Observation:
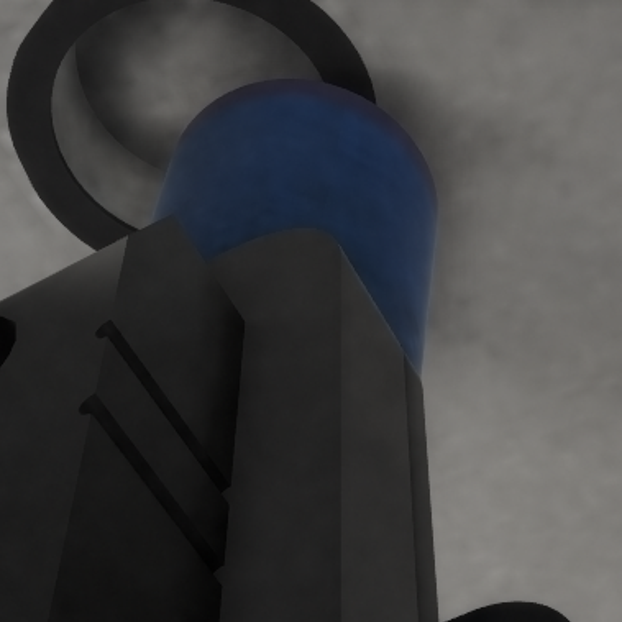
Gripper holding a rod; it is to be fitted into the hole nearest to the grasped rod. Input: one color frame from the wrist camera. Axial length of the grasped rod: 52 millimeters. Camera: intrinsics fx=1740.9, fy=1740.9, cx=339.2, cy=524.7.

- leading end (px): (304, 201)
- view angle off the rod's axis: 32°
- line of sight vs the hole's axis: 30°
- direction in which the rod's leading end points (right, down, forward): [0.10, -0.66, 0.74]
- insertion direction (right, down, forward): [0.08, -0.66, 0.75]
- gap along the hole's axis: 4.8 mm
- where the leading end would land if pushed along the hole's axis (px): (311, 159)
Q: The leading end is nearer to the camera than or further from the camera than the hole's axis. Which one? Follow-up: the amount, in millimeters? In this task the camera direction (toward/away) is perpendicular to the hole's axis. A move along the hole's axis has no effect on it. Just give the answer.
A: 0.0 mm
